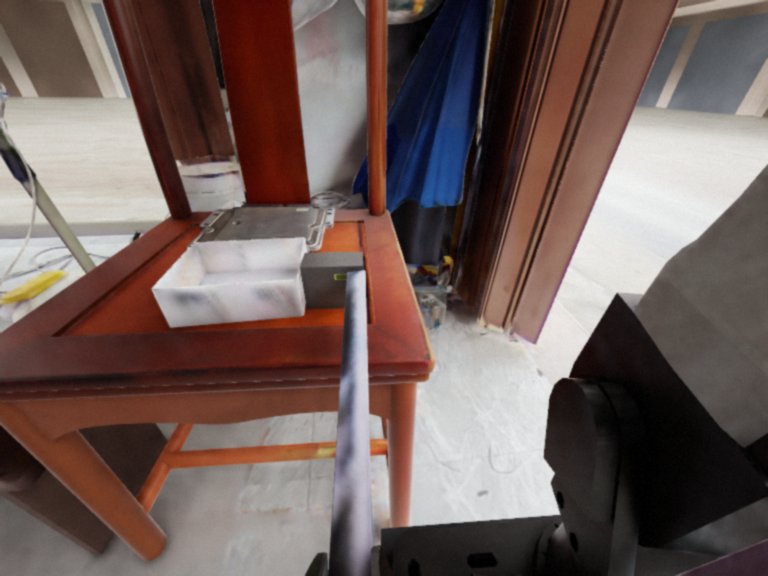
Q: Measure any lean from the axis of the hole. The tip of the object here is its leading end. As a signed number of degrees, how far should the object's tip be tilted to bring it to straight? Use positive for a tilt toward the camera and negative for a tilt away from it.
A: -2°
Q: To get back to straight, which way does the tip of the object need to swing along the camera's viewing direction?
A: Away from the camera
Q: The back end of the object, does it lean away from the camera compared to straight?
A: Yes
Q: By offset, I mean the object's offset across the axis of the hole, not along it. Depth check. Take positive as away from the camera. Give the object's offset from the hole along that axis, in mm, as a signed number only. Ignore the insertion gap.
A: -8.4
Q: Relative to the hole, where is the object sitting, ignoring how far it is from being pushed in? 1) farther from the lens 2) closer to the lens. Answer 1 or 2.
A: 2
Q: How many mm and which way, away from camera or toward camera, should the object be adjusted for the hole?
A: 8.4 mm away from the camera.
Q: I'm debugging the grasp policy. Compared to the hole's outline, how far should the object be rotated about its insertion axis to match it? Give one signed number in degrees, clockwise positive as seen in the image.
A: 7°
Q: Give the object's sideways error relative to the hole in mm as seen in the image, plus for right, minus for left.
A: +10.2 mm
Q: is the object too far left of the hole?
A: no
